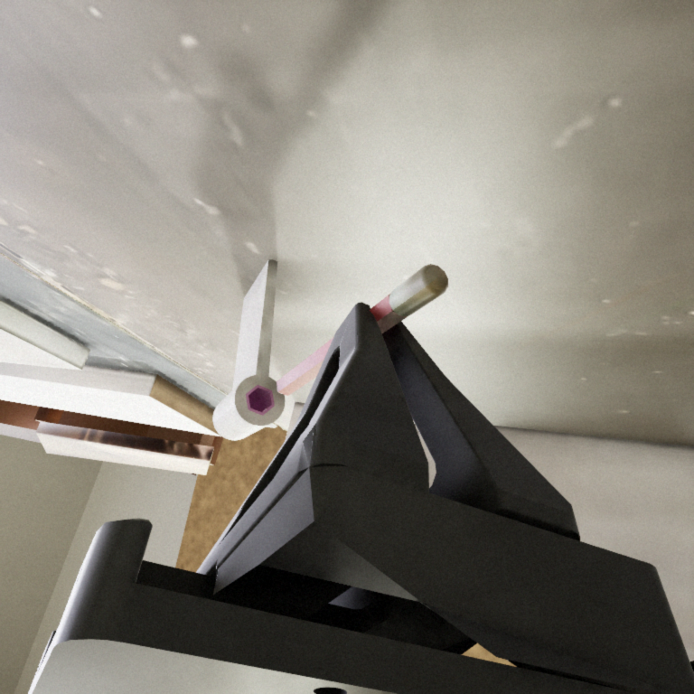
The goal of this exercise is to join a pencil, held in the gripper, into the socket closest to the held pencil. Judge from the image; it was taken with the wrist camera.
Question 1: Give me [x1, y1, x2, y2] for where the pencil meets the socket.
[230, 330, 330, 430]
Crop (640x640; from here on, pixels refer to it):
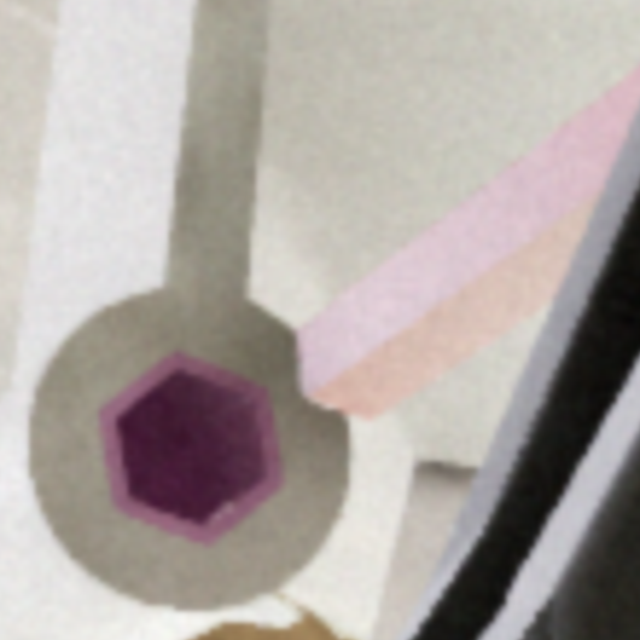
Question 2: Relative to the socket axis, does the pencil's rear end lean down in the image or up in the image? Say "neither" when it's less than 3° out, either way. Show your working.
Leading end at [307, 391]
30 mm back along its center line: [467, 278]
If it were straight, that would be at [448, 293]
The difference has a component of 16.8 px up in the image
At about 16.93 px/mm, that's 16.8 / 16.93 = 1.0 mm
Its rear end leans asin(1.0 / 30) = 2° that way, so its leading end points down in the image
Final answer: neither
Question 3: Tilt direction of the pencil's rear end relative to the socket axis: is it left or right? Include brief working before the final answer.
Leading end at [307, 391]
30 mm back along its center line: [467, 278]
If it were straight, that would be at [448, 293]
The difference has a component of 18.8 px right
At about 16.83 px/mm, that's 18.8 / 16.83 = 1.1 mm
Its rear end leans asin(1.1 / 30) = 2° that way, so its leading end points left
Final answer: right
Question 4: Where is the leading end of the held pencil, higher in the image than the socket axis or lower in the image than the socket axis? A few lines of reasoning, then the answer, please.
Leading end at [307, 391], socket at [191, 447]
Gap along the axis ≈ 0.9 mm
Pushed straight in, it lands at [304, 394]
Its miss has a component of 62.0 px up in the image
Scale that way ≈ 15.26 px/mm
Offset = 62.0 / 15.26 = 4.1 mm
Final answer: higher
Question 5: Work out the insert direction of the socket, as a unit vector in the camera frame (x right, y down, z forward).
[-0.38, 0.26, 0.89]
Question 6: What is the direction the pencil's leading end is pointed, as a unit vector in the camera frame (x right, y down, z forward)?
[-0.41, 0.29, 0.87]
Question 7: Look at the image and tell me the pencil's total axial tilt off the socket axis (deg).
3°
